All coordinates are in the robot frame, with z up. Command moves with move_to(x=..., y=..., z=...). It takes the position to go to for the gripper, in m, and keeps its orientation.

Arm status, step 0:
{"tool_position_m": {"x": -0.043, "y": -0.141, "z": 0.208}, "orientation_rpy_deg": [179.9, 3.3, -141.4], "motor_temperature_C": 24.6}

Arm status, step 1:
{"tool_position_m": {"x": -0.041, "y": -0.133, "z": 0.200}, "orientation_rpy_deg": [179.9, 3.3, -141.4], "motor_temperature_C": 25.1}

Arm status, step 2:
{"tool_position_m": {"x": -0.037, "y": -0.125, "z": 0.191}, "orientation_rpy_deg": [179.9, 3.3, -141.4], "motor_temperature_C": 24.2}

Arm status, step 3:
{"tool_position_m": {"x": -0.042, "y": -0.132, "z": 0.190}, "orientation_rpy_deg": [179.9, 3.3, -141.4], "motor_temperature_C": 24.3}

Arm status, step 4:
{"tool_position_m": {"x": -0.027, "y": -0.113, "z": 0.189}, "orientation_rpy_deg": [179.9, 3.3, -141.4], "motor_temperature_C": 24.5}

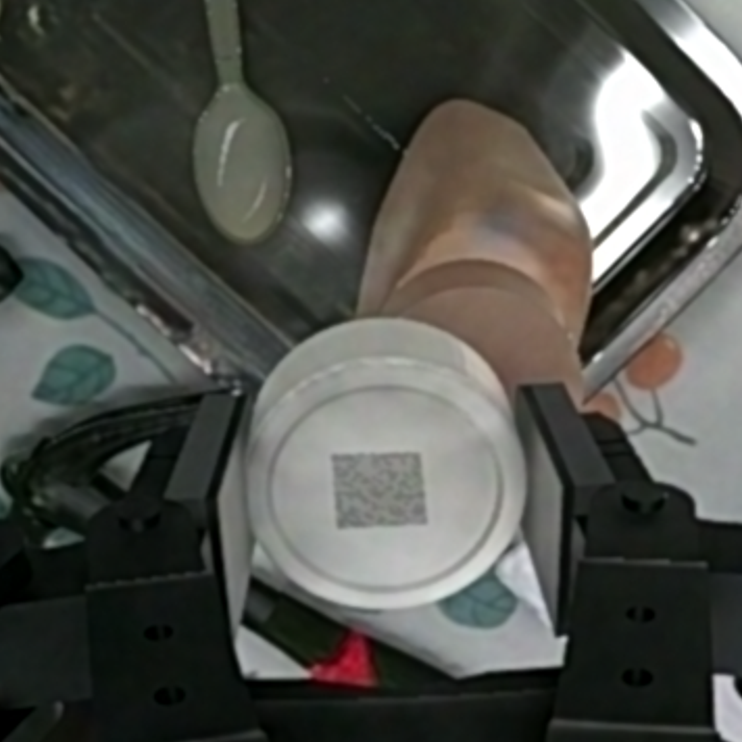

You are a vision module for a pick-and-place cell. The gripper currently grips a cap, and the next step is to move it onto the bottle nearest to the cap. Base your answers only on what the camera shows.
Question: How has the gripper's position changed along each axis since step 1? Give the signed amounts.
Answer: {"x": 0.014, "y": 0.020, "z": -0.011}
